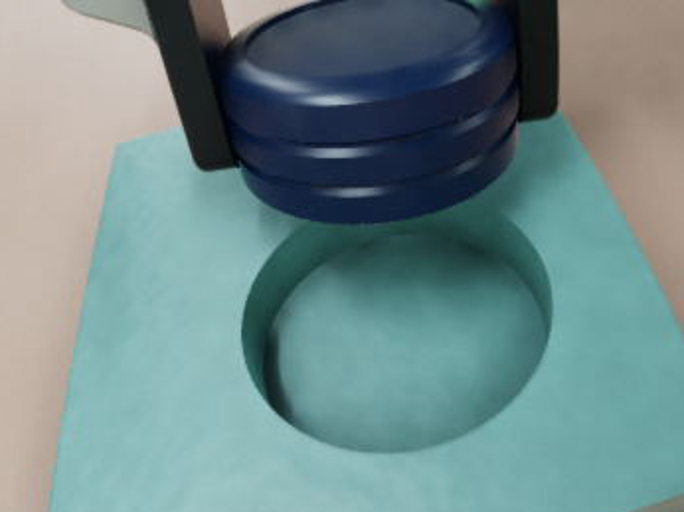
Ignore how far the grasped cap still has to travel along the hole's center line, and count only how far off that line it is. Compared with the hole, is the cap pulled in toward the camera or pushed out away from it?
Pushed out

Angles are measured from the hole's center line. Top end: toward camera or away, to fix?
toward

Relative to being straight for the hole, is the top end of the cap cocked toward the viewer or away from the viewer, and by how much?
Away from the viewer, 11°

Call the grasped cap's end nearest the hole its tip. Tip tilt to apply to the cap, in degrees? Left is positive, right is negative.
-4°
